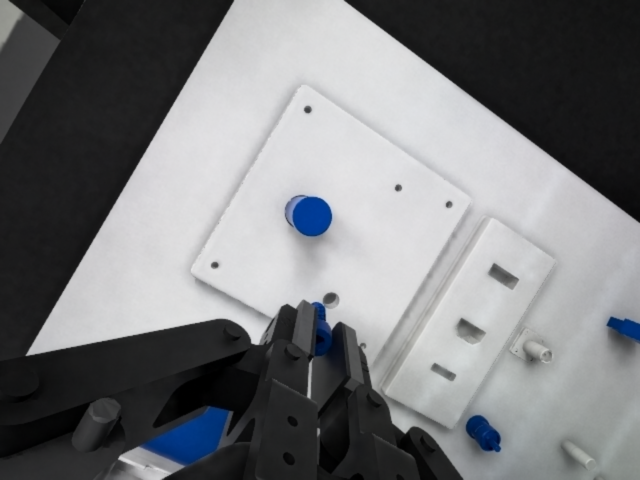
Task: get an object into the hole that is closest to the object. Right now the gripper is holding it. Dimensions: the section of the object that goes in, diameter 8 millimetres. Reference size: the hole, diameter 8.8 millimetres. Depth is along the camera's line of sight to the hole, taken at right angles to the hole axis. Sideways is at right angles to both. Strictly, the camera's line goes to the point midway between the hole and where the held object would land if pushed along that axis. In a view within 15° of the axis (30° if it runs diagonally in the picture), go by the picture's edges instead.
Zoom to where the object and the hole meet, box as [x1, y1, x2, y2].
[260, 260, 370, 370]
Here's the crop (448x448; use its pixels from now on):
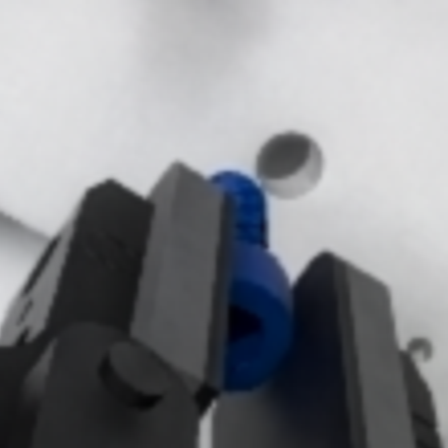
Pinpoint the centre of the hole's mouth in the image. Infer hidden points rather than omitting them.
[290, 166]
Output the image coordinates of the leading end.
[230, 202]
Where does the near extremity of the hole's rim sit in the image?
[274, 137]
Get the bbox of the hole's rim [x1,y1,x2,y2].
[256, 133, 323, 199]
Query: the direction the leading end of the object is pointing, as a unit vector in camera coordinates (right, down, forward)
[0.00, -0.27, 0.96]
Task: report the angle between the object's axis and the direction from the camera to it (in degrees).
26°
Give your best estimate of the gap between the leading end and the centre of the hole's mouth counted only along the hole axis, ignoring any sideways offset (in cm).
2.49 cm
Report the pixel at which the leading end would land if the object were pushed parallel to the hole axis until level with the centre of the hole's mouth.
[203, 145]
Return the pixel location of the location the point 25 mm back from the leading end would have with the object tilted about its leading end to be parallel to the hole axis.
[267, 280]
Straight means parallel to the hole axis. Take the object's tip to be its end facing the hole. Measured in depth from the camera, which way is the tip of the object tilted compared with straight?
Toward the camera
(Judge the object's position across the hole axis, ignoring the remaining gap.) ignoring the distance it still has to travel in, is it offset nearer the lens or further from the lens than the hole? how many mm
nearer the lens, 8.4 mm
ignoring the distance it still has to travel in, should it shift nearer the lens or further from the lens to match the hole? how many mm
further from the lens, 8.4 mm
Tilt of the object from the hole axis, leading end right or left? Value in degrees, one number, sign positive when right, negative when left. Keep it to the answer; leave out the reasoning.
+12
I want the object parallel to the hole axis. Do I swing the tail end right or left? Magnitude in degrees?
right, 12°
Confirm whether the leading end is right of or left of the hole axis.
left
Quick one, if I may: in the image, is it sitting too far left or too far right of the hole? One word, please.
left
